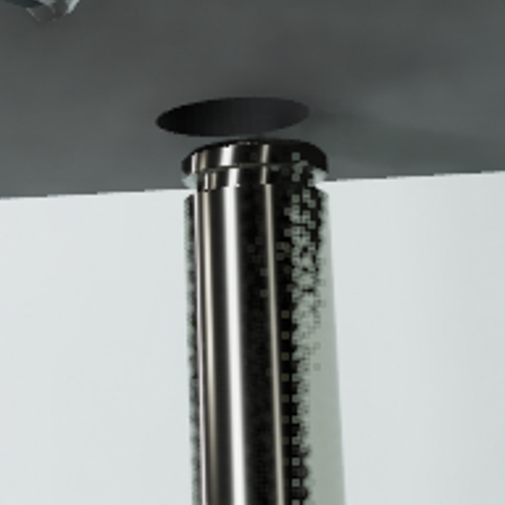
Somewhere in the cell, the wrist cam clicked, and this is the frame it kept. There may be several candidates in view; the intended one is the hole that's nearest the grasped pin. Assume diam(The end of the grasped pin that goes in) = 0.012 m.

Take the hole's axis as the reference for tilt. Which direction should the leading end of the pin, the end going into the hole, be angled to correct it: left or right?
left
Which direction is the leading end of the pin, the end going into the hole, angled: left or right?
right
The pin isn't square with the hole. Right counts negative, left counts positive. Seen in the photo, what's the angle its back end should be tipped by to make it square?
-1.6°
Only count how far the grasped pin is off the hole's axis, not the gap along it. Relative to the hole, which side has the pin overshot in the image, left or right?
Right
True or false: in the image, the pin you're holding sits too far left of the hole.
False
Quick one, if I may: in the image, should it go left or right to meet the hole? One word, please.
left
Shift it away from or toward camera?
Toward
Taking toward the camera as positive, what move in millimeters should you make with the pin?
1.6 mm
